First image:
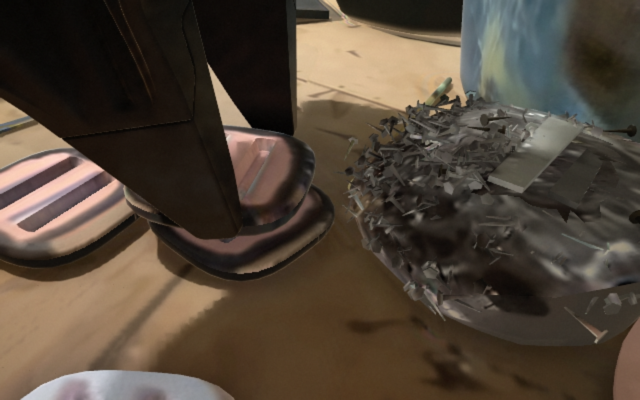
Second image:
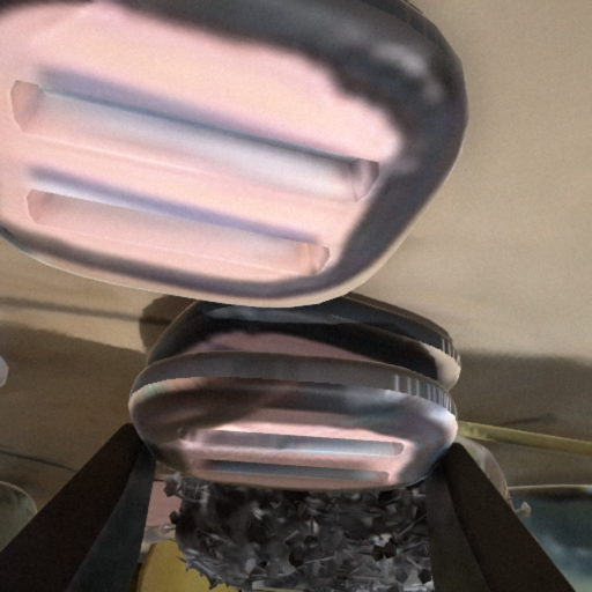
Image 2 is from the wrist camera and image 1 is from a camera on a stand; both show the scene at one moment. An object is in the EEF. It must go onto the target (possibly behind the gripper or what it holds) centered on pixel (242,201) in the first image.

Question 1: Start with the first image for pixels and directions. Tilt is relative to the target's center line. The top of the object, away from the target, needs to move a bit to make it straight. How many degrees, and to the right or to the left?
1.7° to the right
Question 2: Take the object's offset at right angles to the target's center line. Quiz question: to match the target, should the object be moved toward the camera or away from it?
Toward it
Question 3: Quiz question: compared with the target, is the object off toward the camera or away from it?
Away from it
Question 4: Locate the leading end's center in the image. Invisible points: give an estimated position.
(226,183)
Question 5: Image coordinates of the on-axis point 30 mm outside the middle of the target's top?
(239,100)
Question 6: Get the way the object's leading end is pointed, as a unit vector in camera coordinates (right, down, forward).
[-0.04, 0.81, 0.59]
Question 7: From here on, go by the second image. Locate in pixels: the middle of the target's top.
(294,392)
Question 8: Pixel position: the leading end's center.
(293,412)
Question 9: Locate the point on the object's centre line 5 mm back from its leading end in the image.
(291,445)
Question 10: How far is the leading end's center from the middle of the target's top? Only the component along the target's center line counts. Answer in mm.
5 mm
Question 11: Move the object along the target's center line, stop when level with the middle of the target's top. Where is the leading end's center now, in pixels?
(295,381)
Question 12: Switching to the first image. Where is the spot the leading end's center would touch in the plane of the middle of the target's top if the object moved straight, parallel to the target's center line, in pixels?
(226,198)
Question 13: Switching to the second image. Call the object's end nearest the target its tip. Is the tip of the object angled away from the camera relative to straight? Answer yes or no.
yes
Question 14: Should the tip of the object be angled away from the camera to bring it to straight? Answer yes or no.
no
